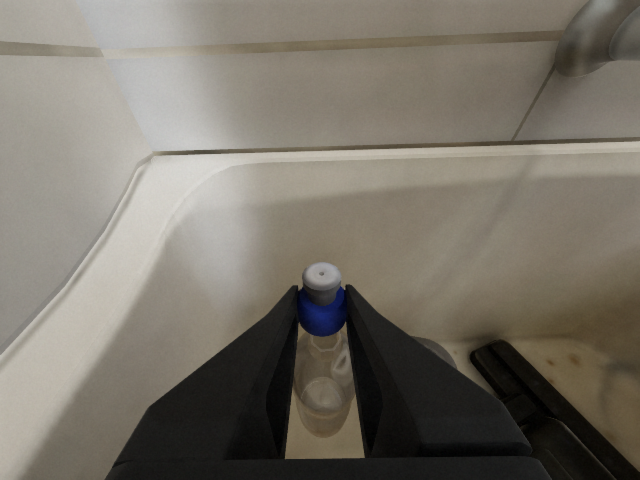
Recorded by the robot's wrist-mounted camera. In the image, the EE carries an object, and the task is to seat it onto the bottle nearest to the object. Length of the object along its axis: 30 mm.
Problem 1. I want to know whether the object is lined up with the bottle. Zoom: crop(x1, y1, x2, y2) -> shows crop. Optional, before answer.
crop(270, 260, 400, 390)
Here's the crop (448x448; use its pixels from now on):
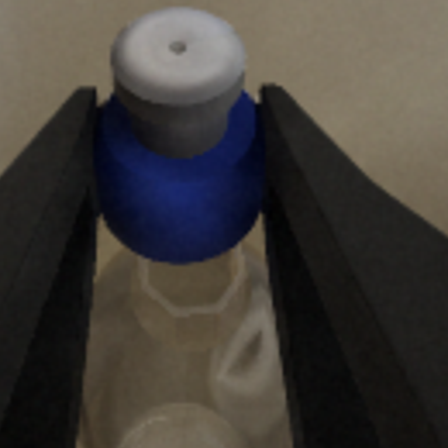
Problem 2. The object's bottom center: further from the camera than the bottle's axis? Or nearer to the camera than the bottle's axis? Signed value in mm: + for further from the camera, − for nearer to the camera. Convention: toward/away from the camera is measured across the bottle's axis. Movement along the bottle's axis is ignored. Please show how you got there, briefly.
Bottom at [180, 185], bottle at [191, 259]
Gap along the axis ≈ 30.7 mm
Pushed straight on, it lands at [179, 272]
Its miss has a component of 12.9 px nearer to the camera
Scale that way ≈ 5.36 px/mm
Offset = 12.9 / 5.36 = 2.4 mm
So: -2.4
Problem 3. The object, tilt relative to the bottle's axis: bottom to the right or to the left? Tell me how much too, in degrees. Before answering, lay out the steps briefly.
Bottom at [180, 185]
30 mm back along its center line: [177, 47]
If it were straight, that would be at [181, 65]
The difference has a component of 4.1 px to the left
At about 7.52 px/mm, that's 4.1 / 7.52 = 0.5 mm
Its rear end leans asin(0.5 / 30) = 1° that way, so its bottom points to the right
So: 1 degree right
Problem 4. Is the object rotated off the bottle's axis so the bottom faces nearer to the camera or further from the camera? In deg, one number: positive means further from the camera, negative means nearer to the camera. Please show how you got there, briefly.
If it were straight, the object would be seen about 30° from end-on
It's seen about 36° from end-on
Its rear end leans 36 - 30 = 6° further from the camera, so its bottom points nearer to the camera
So: -6
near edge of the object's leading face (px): [177, 264]
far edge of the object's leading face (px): [182, 119]
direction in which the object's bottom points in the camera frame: [0.02, 0.82, 0.57]
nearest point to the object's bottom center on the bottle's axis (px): [194, 171]
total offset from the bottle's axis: 3.3 mm
